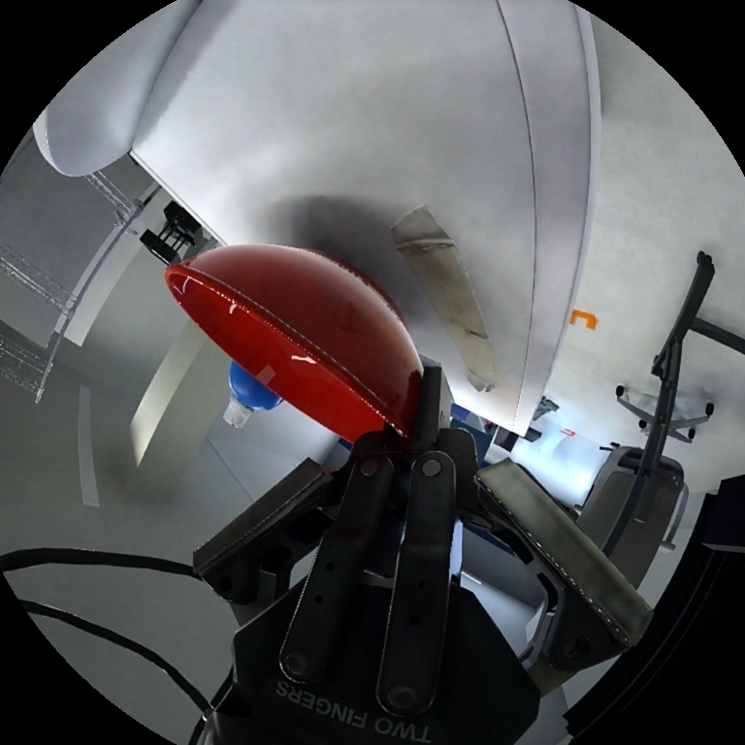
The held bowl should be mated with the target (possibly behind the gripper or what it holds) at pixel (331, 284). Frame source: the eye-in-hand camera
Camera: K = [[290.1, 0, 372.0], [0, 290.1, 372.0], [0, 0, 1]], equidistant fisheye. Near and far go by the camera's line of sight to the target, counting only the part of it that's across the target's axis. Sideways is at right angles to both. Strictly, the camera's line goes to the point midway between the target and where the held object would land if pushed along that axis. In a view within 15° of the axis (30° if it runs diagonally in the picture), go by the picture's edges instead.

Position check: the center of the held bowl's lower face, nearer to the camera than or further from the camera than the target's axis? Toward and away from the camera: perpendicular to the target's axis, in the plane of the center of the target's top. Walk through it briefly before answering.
Leading end at (340, 310), target at (331, 284)
Gap along the axis ≈ 13.6 mm
Pushed straight on, it lands at (354, 292)
Its miss has a component of 7.2 px nearer to the camera
Scale that way ≈ 0.57 px/mm
Offset = 7.2 / 0.57 = 12.6 mm
Answer: nearer

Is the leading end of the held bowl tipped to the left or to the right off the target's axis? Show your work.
Leading end at (340, 310)
50 mm back along its center line: (286, 382)
If it were straight, that would be at (289, 385)
The difference has a component of 5.0 px to the left
At about 1.91 px/mm, that's 5.0 / 1.91 = 2.6 mm
Its back end leans asin(2.6 / 50) = 3° that way, so its leading end points to the right
Answer: right

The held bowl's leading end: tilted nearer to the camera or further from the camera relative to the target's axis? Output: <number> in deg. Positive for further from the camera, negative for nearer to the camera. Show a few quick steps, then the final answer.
If it were straight, the held bowl would be seen about 74° from end-on
It's seen about 65° from end-on
Its back end leans 74 - 65 = 9° nearer to the camera, so its leading end points further from the camera
Answer: 9
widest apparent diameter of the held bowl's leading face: 158 px
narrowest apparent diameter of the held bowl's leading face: 71 px
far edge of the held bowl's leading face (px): (322, 330)
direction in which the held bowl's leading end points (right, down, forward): [0.52, -0.79, 0.32]
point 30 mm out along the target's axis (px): (302, 324)
